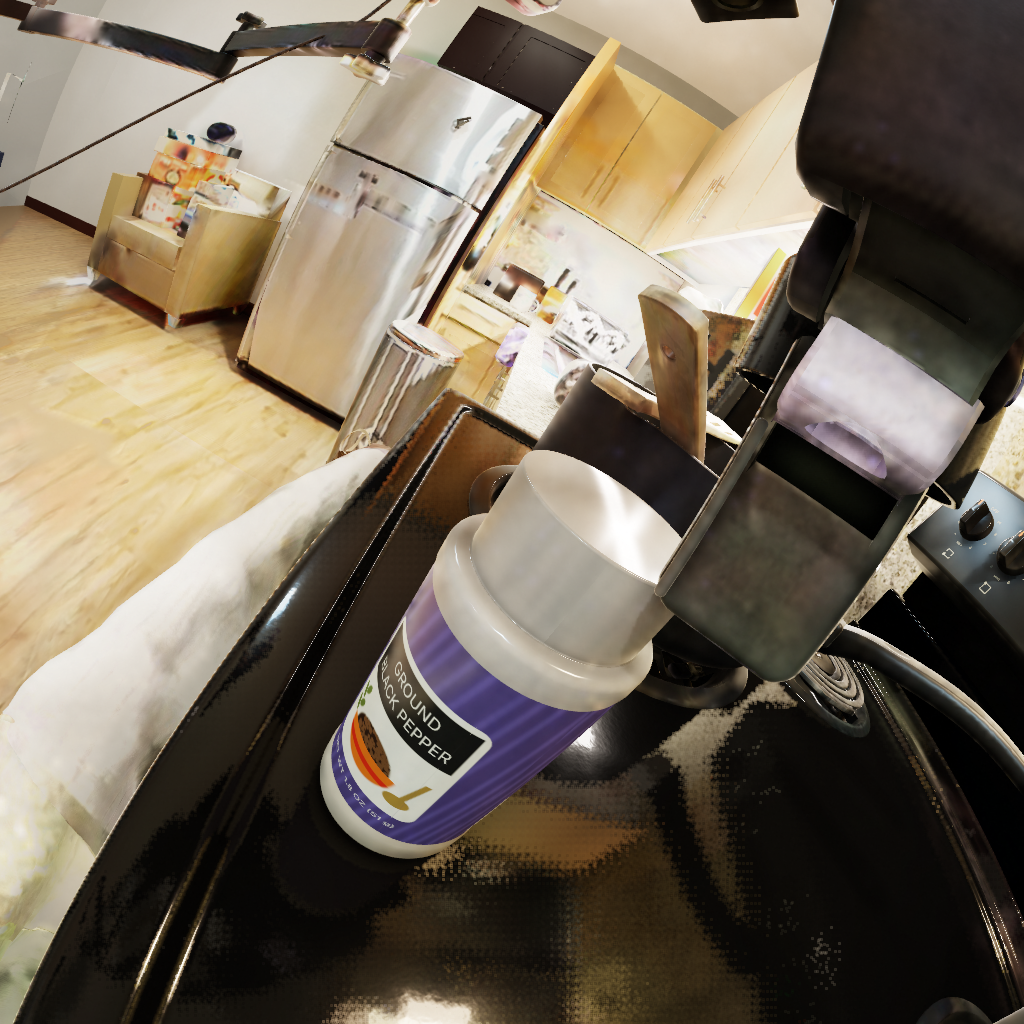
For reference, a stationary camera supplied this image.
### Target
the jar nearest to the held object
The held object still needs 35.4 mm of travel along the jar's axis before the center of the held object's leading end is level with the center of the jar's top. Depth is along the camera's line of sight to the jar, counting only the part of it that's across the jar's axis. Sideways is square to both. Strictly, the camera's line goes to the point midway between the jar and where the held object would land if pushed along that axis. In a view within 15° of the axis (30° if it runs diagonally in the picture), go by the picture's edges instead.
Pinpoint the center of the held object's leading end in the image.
[846, 436]
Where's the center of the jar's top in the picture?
[616, 514]
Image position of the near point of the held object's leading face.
[875, 435]
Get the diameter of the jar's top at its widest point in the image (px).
217
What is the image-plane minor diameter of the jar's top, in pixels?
69
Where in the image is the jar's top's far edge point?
[643, 499]
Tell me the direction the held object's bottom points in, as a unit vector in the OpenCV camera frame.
[-0.41, 0.84, 0.35]
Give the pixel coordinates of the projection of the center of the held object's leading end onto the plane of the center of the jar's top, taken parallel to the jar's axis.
[718, 595]
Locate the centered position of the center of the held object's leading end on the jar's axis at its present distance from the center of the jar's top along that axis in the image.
[735, 348]
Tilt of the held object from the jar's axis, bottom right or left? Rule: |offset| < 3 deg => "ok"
Right
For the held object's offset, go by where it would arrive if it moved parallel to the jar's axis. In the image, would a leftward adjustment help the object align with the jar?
Yes
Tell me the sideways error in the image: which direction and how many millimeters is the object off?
Right, 23.4 mm
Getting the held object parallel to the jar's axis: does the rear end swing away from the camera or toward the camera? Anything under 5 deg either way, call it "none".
none
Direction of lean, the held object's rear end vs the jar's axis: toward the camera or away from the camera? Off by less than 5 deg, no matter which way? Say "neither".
neither
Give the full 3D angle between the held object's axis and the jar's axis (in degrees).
8
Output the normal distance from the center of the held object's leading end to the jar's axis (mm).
23.5
